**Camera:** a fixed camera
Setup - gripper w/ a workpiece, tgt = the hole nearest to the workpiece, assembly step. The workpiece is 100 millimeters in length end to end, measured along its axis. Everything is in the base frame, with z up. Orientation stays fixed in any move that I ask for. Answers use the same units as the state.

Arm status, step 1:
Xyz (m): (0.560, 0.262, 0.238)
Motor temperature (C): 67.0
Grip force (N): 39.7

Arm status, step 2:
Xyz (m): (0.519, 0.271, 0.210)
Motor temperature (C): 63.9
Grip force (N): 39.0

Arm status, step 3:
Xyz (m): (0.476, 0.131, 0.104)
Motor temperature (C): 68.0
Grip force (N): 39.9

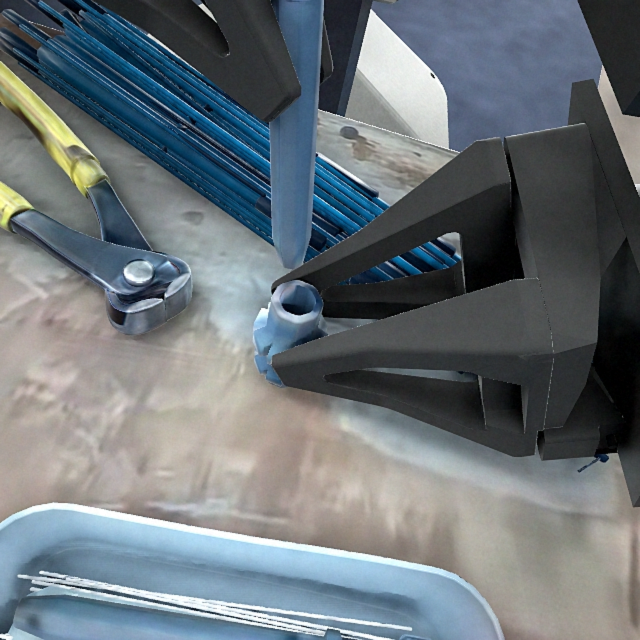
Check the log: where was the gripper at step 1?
(0.560, 0.262, 0.238)

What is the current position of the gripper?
(0.476, 0.131, 0.104)

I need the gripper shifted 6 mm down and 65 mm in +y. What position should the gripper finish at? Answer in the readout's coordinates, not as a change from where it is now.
(0.476, 0.196, 0.098)

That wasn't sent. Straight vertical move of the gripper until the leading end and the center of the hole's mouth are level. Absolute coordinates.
(0.476, 0.131, 0.092)
